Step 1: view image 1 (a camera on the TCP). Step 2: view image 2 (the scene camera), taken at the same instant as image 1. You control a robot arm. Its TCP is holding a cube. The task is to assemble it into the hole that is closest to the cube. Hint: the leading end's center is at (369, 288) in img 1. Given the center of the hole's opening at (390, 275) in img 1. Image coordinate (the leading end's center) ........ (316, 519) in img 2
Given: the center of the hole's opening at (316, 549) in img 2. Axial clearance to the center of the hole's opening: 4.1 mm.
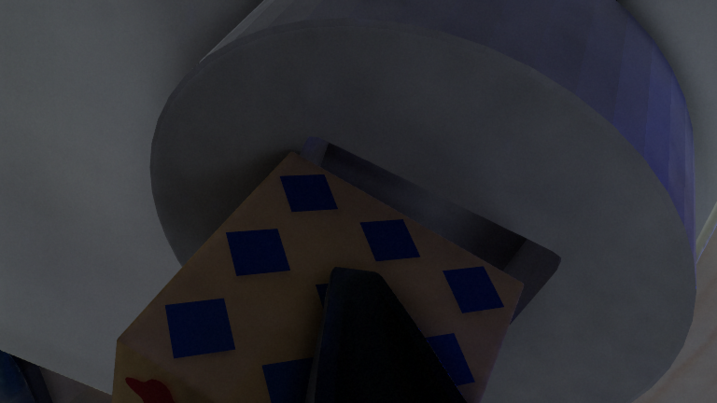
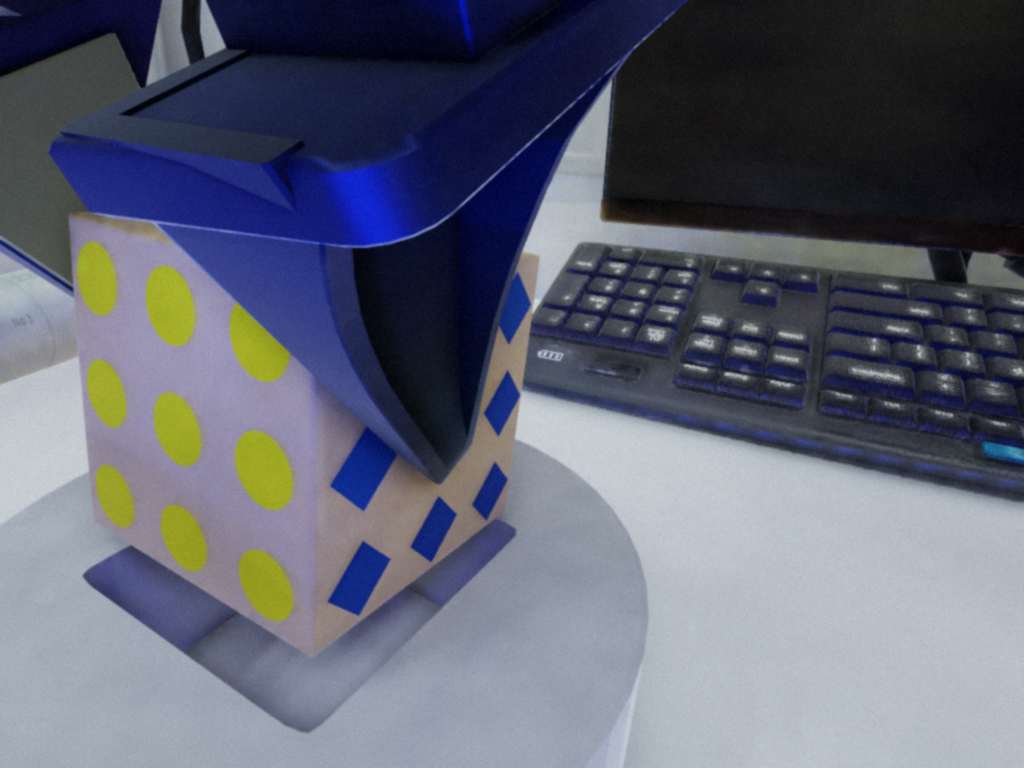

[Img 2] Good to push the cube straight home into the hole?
Not yet. Tilt the cube's back end 5 deg to the left and 3 deg toward the viewer, pivoting on its leading end. Shift the cube 4.3 mm toward the viewer. Then guide it straight in.
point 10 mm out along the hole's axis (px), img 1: (376, 306)
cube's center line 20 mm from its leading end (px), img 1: (331, 349)
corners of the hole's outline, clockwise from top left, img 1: (304, 130), (567, 257), (456, 387), (256, 288)
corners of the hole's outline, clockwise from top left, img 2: (74, 574), (322, 445), (523, 528), (306, 741)
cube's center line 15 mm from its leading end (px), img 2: (318, 453)
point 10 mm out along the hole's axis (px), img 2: (313, 507)
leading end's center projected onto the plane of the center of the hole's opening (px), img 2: (318, 536)
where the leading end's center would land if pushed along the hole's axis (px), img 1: (374, 276)
